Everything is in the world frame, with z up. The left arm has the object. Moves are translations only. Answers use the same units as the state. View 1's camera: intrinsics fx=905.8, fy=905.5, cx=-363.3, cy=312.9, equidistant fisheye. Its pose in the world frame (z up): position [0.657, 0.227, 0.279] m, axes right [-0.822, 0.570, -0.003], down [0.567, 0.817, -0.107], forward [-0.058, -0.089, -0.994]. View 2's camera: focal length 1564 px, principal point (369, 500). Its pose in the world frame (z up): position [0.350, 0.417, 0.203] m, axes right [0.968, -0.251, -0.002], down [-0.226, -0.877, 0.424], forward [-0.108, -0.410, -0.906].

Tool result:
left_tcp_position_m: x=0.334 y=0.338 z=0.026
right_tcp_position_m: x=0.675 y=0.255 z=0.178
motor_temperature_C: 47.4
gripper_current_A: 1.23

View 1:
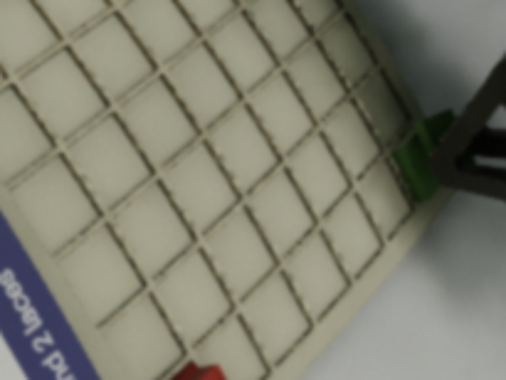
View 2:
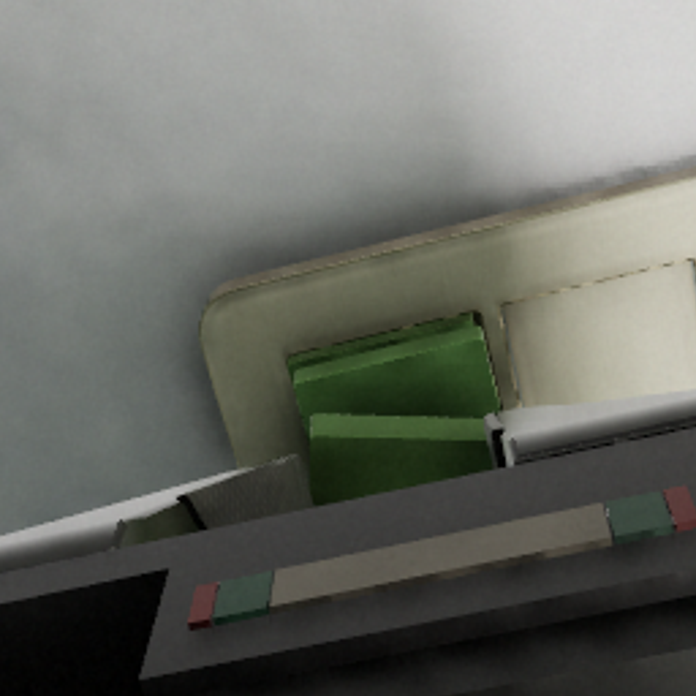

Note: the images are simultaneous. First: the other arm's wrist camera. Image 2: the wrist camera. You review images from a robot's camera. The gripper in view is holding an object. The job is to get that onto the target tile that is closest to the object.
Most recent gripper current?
1.23 A
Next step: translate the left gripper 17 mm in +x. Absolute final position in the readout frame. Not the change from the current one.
x=0.351 y=0.338 z=0.026
